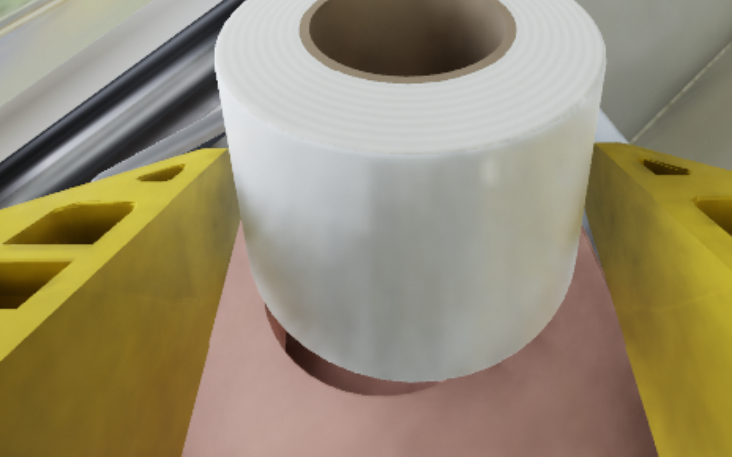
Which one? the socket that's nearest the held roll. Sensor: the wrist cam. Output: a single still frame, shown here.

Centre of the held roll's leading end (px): (408, 202)
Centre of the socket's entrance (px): (392, 243)
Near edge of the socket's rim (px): (417, 391)
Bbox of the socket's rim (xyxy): [263, 149, 526, 395]
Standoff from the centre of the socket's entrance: 28.1 mm
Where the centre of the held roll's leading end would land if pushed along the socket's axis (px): (425, 297)
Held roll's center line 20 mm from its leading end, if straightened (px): (394, 123)

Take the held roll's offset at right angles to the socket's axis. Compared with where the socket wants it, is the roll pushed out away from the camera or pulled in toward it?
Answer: Pulled in

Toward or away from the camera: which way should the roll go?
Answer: Away from the camera

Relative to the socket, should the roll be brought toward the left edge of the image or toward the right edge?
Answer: It should be brought toward the left edge.
